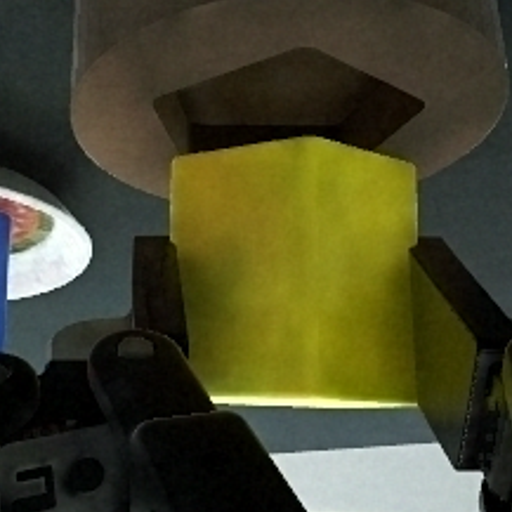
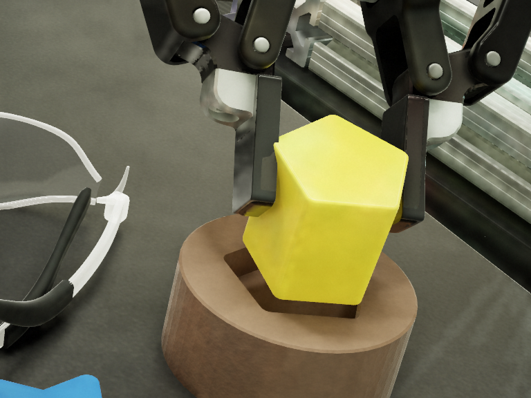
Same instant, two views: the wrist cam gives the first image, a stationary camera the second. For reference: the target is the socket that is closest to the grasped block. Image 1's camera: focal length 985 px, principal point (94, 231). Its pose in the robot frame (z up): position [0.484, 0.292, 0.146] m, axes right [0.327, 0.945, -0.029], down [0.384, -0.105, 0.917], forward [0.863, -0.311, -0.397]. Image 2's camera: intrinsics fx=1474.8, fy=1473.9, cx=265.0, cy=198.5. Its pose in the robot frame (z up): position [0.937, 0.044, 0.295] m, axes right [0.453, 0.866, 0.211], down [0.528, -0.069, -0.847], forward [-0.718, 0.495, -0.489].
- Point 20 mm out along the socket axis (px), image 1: (287, 229)
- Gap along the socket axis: 7.8 mm
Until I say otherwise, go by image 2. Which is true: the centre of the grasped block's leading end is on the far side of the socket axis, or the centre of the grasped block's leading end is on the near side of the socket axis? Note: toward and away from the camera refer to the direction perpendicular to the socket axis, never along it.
Near side
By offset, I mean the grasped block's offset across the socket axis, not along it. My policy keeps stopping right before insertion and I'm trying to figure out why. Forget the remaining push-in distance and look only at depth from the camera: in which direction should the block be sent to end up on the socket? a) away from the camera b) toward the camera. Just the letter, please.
a
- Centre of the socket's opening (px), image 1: (281, 124)
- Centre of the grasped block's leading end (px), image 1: (287, 170)
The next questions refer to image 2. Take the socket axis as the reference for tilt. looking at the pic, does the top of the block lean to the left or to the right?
right
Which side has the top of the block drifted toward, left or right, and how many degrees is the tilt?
Right, 3°
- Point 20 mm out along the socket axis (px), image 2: (314, 221)
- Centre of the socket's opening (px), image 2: (299, 276)
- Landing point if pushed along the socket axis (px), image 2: (303, 281)
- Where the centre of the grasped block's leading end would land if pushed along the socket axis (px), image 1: (284, 130)
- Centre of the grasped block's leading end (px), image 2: (309, 259)
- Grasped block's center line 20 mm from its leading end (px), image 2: (326, 211)
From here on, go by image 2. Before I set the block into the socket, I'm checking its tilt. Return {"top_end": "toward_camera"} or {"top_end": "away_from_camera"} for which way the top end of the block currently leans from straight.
{"top_end": "toward_camera"}
